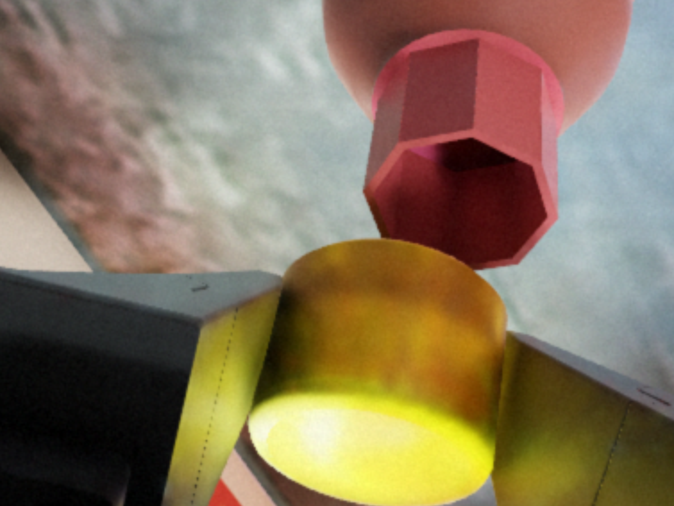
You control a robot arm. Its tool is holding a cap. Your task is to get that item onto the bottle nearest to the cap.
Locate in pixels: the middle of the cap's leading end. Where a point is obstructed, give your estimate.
(393, 297)

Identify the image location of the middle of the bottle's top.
(459, 205)

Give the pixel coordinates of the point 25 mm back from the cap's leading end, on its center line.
(368, 449)

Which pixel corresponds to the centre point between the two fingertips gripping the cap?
(394, 327)

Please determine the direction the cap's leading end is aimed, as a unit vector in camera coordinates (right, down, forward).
[0.19, -0.76, 0.62]

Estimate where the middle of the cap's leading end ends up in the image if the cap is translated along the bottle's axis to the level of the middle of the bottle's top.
(398, 260)

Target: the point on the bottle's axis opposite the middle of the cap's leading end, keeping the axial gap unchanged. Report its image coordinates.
(457, 242)

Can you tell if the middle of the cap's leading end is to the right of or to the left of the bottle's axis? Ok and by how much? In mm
Left, 8.4 mm

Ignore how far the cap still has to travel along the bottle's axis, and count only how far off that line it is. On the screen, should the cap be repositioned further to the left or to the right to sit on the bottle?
It should be repositioned further to the right.

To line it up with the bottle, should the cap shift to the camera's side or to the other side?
the camera's side

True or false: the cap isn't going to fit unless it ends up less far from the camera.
True

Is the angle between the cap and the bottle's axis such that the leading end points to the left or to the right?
Right

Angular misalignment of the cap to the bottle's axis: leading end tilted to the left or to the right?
Right

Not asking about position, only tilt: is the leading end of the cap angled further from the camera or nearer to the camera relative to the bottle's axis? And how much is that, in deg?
Nearer, 12 degrees

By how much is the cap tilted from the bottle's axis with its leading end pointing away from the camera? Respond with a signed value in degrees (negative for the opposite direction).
-12
